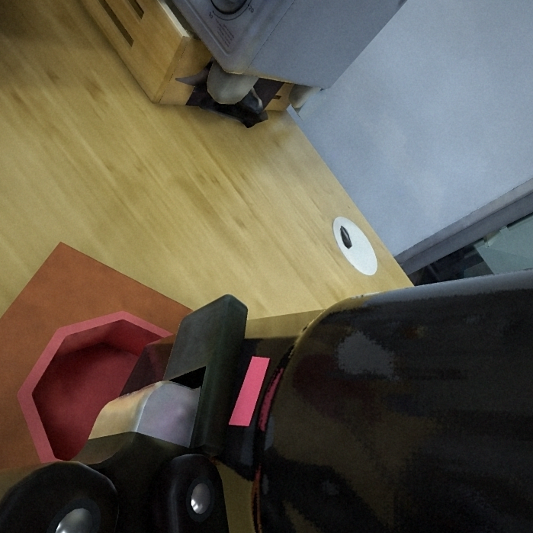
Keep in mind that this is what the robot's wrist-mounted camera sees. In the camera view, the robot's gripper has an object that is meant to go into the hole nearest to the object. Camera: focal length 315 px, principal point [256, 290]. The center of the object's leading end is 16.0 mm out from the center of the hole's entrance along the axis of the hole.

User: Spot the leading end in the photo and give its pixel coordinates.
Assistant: [183, 394]
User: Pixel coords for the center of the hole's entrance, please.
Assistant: [122, 389]
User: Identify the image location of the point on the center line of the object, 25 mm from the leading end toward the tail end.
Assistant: [220, 404]
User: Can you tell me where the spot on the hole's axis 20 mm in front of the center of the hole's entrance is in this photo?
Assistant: [139, 377]
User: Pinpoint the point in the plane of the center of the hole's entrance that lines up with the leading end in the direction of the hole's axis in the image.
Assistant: [167, 401]
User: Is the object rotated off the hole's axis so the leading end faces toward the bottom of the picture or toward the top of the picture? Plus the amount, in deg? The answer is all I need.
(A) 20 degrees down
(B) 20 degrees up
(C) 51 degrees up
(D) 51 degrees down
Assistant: B
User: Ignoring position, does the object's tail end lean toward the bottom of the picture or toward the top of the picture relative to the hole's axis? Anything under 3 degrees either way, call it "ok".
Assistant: down
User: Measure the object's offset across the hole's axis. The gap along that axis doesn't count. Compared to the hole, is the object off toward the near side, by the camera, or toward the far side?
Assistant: Toward the far side, 15.2 mm.
